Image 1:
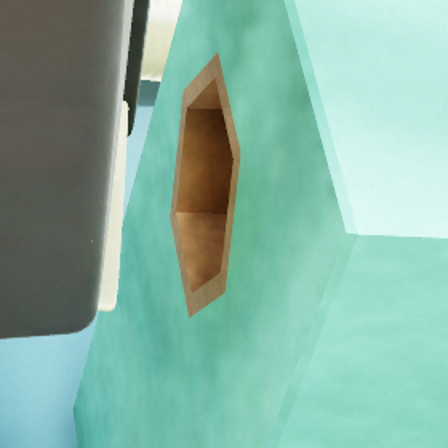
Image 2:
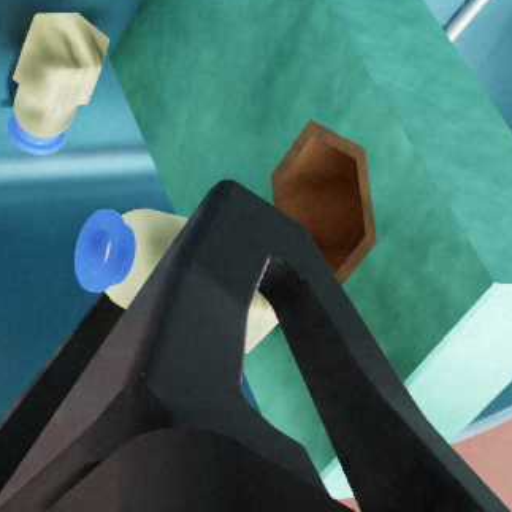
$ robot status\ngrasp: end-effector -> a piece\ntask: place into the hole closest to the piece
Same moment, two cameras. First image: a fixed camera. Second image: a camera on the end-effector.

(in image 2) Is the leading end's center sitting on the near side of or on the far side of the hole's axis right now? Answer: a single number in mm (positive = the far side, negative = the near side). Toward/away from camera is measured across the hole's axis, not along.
+3.3
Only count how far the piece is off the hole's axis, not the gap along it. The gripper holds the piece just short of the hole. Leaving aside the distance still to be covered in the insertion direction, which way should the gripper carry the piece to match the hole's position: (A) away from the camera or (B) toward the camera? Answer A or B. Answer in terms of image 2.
B
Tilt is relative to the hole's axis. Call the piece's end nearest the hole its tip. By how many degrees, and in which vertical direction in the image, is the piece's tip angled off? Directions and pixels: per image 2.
11° down
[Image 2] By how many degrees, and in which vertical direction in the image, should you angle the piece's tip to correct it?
11° up
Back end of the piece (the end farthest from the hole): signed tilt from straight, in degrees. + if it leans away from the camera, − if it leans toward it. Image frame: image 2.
-3°
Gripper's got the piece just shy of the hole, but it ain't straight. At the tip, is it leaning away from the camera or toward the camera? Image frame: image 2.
Away
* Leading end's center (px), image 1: [121, 207]
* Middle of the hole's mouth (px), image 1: [203, 186]
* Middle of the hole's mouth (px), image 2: [320, 207]
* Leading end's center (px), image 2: [253, 284]
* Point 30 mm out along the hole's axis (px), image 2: [136, 206]
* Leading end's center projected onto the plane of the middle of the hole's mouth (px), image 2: [309, 282]
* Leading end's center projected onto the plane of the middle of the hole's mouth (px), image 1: [234, 211]
